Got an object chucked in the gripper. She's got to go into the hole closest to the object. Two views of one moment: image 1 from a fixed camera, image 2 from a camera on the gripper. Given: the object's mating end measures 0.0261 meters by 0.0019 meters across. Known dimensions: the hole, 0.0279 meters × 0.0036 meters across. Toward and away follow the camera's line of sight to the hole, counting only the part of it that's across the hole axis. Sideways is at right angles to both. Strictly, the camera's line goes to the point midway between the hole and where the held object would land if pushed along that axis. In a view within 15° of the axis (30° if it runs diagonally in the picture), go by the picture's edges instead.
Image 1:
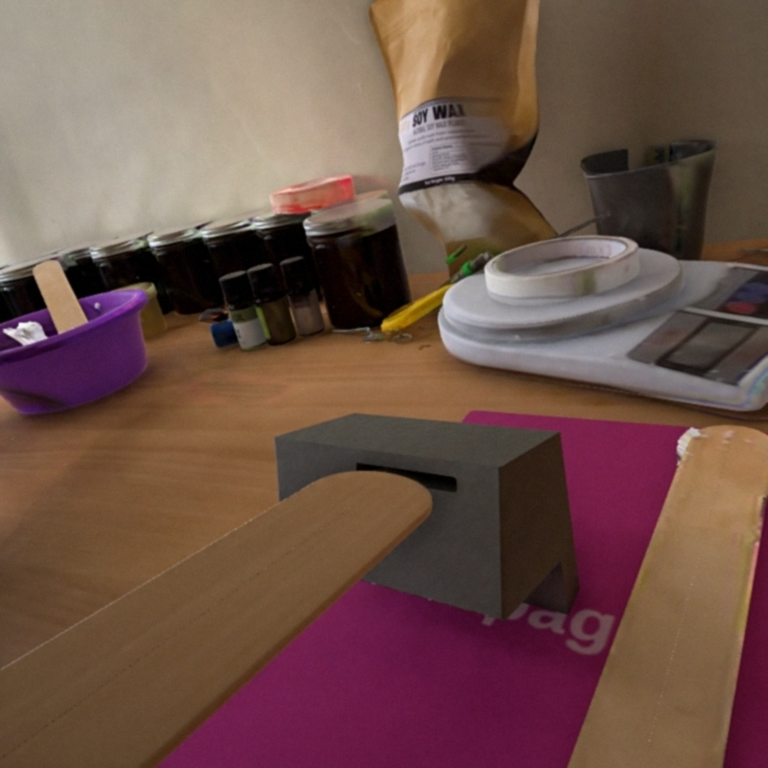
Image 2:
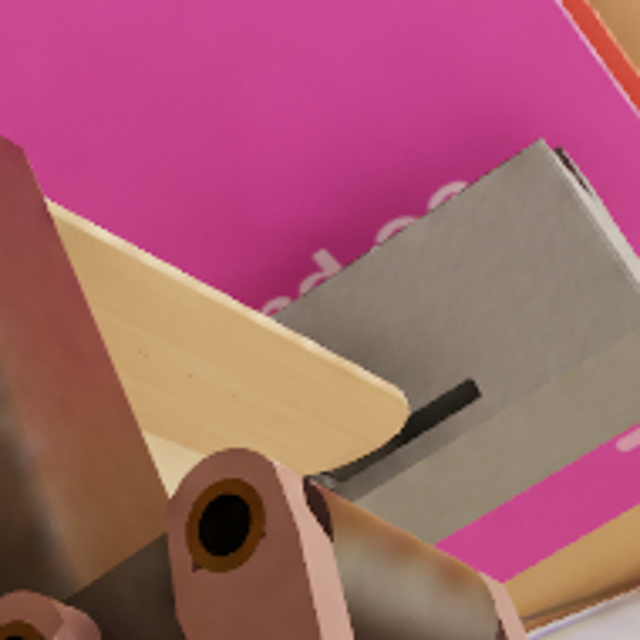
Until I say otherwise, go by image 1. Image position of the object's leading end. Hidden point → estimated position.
(397, 477)
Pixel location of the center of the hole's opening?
(403, 476)
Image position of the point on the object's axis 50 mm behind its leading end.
(235, 592)
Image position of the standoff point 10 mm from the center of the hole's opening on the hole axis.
(378, 488)
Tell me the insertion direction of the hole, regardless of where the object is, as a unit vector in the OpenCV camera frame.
[0.57, -0.15, 0.81]
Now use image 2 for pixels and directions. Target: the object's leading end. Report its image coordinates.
(363, 451)
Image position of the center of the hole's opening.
(400, 434)
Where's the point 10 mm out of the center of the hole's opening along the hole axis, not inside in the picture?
(375, 419)
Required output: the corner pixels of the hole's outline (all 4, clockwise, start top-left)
(319, 471), (471, 376), (483, 396), (329, 491)
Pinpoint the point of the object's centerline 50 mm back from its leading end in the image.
(173, 361)
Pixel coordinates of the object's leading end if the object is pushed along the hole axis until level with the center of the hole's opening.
(384, 463)
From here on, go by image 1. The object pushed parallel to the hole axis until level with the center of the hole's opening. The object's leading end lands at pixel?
(418, 467)
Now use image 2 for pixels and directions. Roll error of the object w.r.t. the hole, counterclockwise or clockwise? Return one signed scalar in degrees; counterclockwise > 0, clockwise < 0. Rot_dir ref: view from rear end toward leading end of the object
-7
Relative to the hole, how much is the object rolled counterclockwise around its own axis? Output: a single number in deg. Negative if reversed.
-7
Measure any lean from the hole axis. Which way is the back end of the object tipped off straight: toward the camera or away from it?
The back end is tipped away from the camera.
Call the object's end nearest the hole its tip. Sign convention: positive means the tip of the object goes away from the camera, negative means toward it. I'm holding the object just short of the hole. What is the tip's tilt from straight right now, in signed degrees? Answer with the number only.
-6
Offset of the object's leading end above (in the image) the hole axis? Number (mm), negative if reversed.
-5.0
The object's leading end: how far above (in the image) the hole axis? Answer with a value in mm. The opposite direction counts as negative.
-5.0
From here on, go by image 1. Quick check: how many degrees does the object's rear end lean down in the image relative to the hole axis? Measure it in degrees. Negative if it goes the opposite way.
6
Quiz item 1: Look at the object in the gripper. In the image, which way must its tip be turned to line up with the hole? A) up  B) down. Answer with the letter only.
B
